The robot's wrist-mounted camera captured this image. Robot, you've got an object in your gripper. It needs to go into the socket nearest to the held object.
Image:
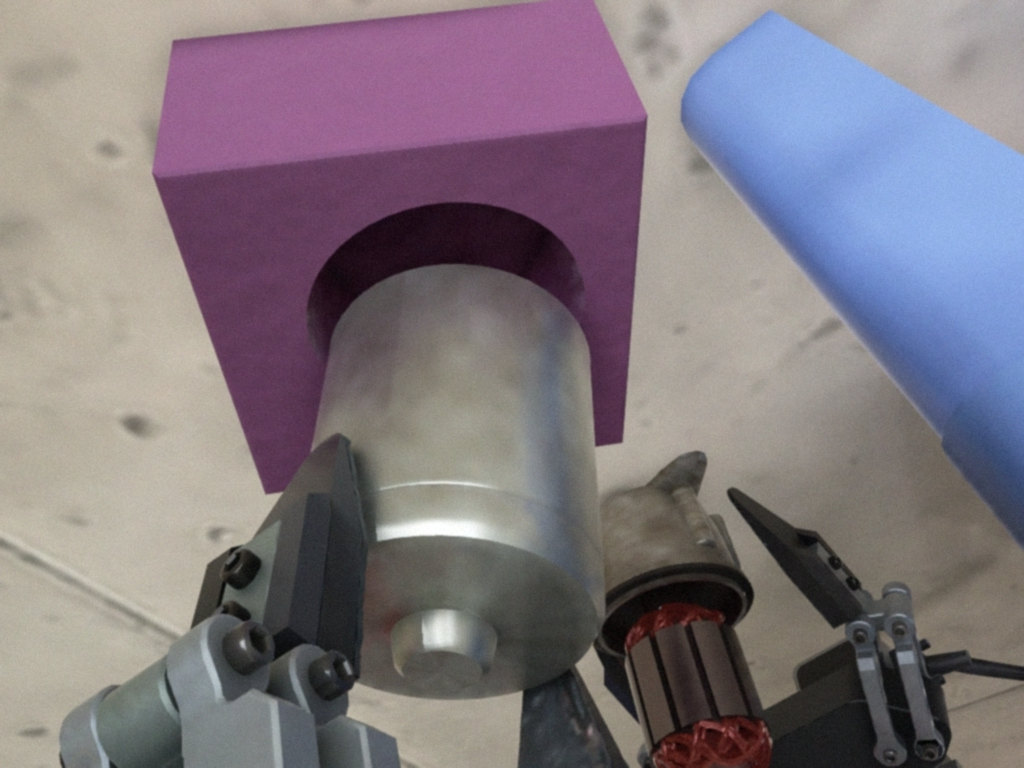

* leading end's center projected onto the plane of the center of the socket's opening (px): (457, 350)
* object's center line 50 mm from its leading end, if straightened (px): (491, 547)

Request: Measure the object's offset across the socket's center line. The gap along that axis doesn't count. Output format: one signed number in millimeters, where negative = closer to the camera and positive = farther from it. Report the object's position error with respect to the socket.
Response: 10.6

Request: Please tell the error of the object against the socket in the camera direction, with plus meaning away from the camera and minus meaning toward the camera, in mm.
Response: +10.6 mm

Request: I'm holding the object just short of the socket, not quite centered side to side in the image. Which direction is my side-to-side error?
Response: Rightward.

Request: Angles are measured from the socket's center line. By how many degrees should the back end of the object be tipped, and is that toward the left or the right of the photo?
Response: 9.2°, toward the right.
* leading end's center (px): (460, 365)
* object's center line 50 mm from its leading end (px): (449, 546)
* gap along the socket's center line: 5.1 mm
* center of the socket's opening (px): (448, 317)
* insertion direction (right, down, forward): [-0.16, -0.72, 0.68]

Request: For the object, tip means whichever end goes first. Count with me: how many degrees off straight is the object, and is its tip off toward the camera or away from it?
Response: 2.1 degrees, away from the camera.

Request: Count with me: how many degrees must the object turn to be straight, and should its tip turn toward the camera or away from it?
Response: 2.1 degrees, toward the camera.
